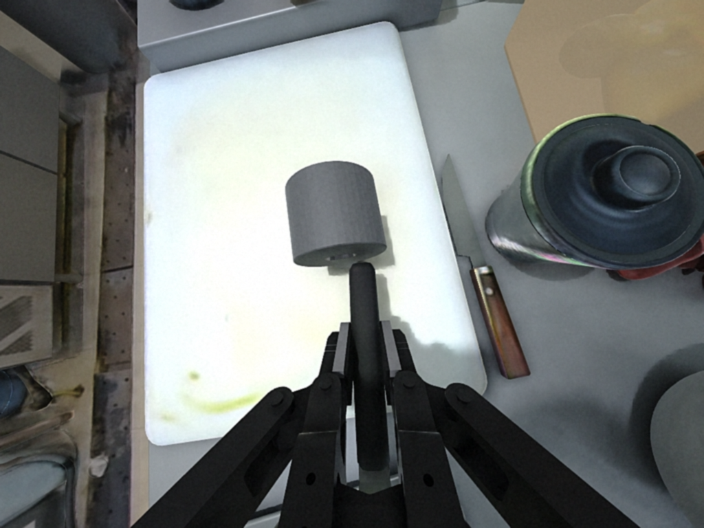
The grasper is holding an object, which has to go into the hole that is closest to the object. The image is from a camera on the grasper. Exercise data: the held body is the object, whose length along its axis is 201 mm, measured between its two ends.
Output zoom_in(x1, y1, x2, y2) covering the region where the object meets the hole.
zoom_in(280, 230, 440, 390)
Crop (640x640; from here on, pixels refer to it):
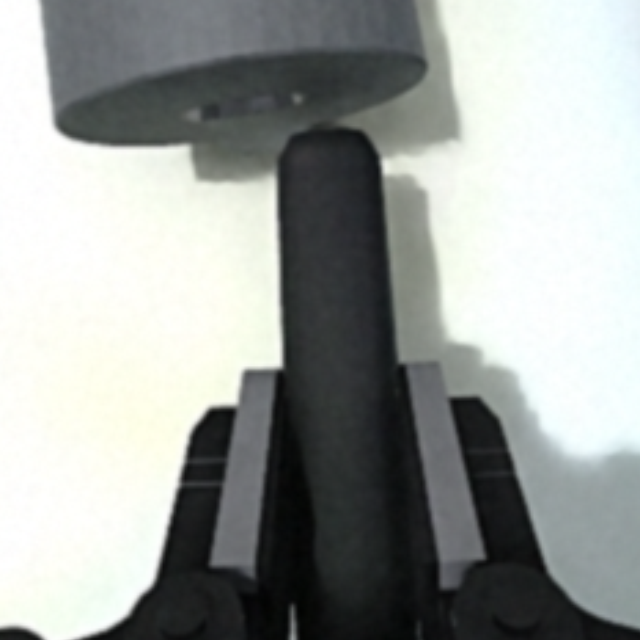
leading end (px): (326, 134)
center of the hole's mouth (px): (244, 107)
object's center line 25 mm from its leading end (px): (335, 283)
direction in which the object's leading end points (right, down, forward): [-0.04, -0.91, 0.40]
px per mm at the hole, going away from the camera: 1.3
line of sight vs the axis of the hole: 78 deg
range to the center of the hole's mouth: 13.4 cm
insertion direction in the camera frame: [-0.16, -0.97, 0.16]
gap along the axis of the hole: 6.3 mm
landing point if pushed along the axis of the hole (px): (320, 97)
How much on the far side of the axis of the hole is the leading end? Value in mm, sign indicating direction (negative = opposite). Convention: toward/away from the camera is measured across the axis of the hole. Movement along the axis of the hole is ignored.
+2.2
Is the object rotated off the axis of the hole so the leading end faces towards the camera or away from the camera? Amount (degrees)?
15 deg away
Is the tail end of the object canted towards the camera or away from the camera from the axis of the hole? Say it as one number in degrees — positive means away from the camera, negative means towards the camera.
-15
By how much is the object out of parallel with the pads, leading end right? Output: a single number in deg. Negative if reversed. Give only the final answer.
0
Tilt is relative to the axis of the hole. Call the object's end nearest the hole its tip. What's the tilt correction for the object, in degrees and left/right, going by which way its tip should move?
6° left
